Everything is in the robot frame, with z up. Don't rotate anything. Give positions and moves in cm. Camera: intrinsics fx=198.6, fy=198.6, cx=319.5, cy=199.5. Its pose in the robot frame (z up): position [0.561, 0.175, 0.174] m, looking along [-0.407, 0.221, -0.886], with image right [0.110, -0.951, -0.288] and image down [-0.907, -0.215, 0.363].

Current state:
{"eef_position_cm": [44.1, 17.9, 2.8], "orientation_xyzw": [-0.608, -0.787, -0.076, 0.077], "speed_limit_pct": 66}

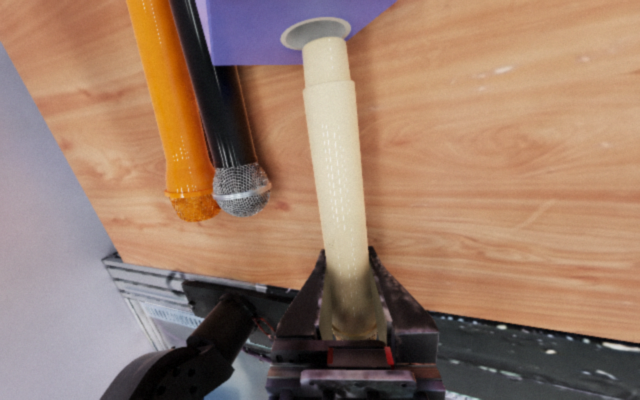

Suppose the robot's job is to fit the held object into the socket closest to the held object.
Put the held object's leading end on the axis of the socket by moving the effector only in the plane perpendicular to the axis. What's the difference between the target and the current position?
[-0.1, 0.2, 0.7]
